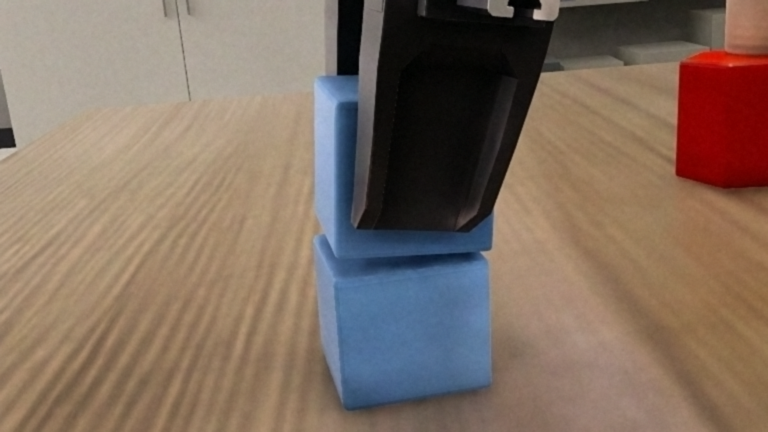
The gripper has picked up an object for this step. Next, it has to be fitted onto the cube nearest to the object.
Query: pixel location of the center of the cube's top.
[395, 244]
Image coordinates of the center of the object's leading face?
[397, 230]
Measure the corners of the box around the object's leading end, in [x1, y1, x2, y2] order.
[313, 206, 494, 259]
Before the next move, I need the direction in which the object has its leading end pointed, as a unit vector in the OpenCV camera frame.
[-0.02, 0.96, 0.28]
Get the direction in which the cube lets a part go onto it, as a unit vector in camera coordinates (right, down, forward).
[0.08, 0.95, 0.29]
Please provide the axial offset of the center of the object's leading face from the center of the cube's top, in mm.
3 mm
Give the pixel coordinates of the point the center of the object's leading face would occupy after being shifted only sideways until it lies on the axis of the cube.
[394, 227]
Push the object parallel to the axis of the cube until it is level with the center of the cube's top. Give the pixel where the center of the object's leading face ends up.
[399, 247]
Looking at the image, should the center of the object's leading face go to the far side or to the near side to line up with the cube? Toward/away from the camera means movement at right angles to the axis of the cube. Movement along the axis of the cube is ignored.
Far side
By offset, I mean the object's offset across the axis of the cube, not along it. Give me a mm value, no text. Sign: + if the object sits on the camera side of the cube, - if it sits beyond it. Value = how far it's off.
2
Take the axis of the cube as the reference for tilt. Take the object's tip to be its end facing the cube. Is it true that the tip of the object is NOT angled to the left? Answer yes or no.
no
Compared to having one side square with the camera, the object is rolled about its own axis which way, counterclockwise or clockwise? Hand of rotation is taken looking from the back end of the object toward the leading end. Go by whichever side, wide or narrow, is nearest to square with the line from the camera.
Counterclockwise
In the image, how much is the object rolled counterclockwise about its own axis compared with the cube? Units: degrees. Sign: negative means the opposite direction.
+1
